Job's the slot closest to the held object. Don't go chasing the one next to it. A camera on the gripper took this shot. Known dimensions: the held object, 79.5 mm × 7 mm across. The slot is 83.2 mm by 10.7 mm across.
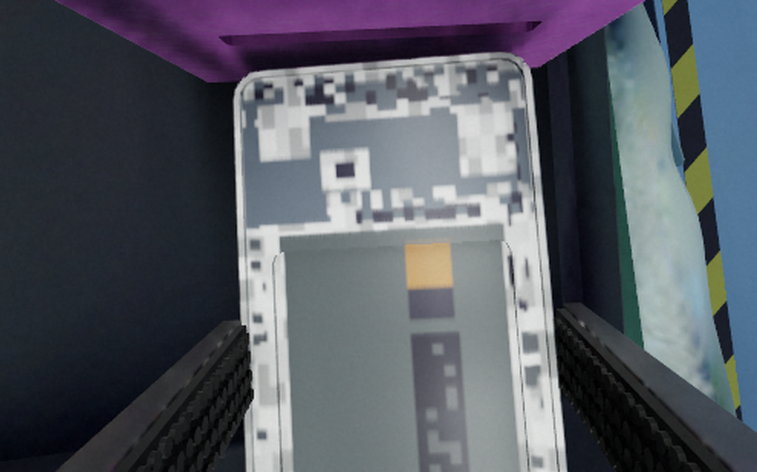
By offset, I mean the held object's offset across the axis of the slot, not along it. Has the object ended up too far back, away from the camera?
Yes
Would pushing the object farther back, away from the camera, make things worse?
Yes
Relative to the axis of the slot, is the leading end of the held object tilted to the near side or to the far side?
Far side
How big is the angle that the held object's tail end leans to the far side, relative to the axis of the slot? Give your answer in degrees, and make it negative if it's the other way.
-5
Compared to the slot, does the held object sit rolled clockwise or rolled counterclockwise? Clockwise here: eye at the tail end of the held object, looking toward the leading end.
Counterclockwise
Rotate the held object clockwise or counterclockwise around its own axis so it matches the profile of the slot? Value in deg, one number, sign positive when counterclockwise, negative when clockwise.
-4
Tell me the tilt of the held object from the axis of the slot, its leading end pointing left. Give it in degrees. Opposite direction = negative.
+1
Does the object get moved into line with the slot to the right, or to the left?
right
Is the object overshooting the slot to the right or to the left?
left
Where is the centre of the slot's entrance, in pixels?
[379, 33]
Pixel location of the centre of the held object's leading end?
[378, 63]
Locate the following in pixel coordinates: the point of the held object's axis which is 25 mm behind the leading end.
[384, 154]
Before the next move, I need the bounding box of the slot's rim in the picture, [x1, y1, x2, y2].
[217, 20, 543, 45]
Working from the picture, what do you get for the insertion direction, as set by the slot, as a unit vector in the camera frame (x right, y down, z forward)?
[-0.05, -1.00, 0.01]
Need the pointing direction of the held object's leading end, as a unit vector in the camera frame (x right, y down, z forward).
[-0.06, -0.99, 0.09]
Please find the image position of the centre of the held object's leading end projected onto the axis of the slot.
[380, 60]
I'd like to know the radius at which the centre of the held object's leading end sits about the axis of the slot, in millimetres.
3.4
